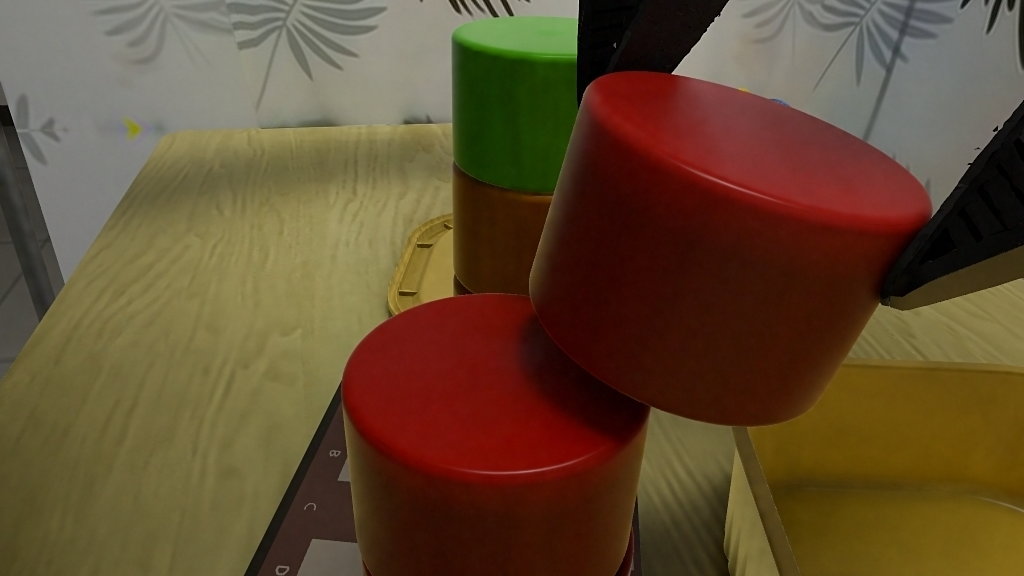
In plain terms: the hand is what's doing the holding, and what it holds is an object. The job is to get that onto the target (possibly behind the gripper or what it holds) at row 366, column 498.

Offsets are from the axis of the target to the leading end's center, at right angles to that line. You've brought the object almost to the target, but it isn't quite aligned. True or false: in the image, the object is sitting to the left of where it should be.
False
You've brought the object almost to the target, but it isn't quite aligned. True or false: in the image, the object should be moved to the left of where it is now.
True
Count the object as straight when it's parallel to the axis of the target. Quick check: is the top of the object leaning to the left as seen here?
No.
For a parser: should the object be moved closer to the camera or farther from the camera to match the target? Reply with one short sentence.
It should be moved closer to the camera.
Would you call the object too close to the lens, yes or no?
No
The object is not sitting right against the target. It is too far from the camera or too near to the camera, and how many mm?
Too far from the camera, by 9.5 mm.
